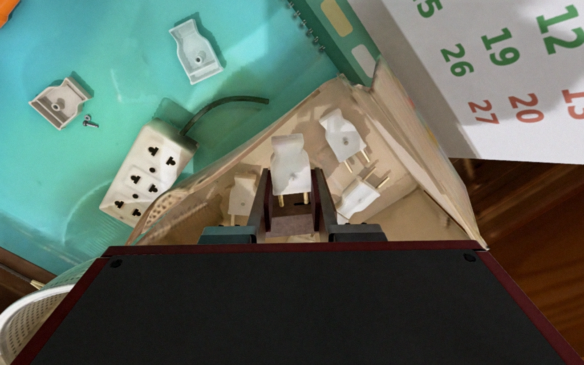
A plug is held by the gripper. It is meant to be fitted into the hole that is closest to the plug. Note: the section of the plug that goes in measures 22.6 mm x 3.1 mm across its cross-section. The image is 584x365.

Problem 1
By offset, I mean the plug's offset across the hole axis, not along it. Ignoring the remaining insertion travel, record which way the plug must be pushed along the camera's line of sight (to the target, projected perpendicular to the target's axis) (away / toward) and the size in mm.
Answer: Away, 2.8 mm
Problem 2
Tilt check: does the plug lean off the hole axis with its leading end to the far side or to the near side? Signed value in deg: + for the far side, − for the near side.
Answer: 14
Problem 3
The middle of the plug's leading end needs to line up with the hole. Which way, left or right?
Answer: right
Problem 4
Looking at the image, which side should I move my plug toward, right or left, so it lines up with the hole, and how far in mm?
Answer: Right, 11.2 mm
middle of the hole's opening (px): [308, 203]
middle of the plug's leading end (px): [294, 204]
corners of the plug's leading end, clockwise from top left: [279, 204], [308, 201], [308, 204], [279, 207]
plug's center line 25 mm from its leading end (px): [291, 180]
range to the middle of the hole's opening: 21.2 cm
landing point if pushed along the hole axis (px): [294, 206]
